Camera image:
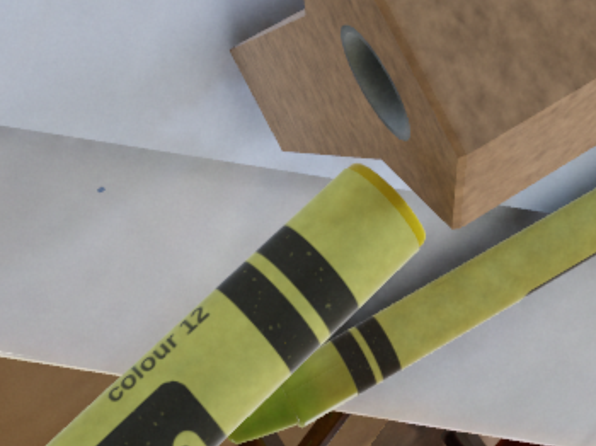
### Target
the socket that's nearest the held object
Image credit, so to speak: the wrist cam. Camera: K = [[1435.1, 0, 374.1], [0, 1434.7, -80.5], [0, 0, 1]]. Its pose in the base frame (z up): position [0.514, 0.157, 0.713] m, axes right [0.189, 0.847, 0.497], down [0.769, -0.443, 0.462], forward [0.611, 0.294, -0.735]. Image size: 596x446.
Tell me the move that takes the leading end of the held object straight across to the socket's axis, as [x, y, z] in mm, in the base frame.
[-4.8, 0.0, -6.7]
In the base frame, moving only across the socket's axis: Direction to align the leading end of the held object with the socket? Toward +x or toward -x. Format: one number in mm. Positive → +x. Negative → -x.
-4.8
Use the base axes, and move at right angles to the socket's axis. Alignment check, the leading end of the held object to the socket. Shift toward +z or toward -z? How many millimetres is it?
-z, 6.7 mm
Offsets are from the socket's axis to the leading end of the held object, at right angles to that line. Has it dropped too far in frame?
Yes
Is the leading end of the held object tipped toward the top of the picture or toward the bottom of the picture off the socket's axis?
up
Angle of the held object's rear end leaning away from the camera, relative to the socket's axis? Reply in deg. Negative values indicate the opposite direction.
-1
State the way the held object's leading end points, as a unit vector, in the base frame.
[-0.13, 0.98, -0.17]
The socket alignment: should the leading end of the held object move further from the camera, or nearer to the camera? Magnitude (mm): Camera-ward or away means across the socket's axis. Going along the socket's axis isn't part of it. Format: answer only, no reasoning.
further, 0.9 mm
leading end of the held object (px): (390, 200)
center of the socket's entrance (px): (374, 82)
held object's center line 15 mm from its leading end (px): (239, 344)
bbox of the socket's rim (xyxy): [344, 32, 405, 133]
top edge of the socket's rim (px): (346, 33)
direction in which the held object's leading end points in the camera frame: [0.72, -0.61, 0.34]
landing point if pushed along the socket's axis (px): (431, 176)
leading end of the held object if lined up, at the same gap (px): (334, 105)
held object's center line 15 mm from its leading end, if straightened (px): (212, 306)
